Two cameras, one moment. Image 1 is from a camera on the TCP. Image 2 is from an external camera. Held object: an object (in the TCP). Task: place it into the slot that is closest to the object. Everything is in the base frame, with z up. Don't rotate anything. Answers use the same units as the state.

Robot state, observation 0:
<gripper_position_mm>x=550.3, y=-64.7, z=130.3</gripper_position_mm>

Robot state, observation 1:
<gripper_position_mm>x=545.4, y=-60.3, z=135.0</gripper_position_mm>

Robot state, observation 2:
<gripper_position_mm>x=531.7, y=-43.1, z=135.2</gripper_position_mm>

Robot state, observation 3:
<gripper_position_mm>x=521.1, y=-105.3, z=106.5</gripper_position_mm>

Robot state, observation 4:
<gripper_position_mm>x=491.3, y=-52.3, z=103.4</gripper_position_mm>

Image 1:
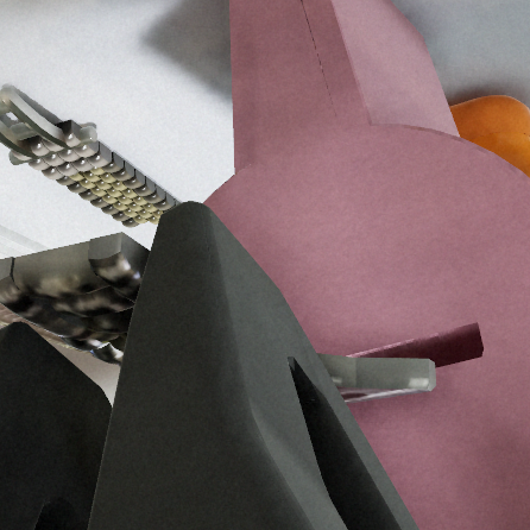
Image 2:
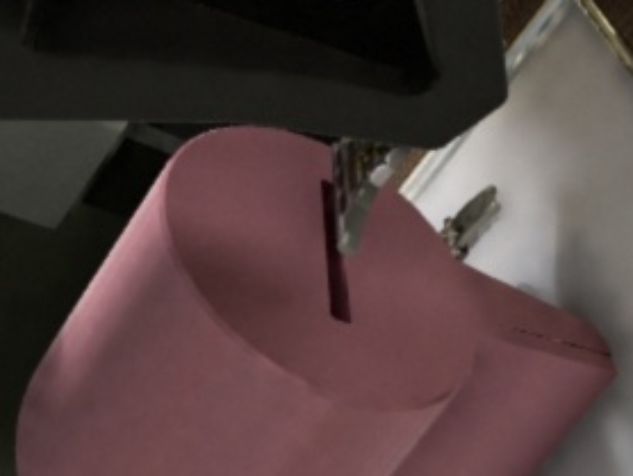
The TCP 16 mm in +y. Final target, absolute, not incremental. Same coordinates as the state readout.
x=491.3, y=-36.3, z=103.4
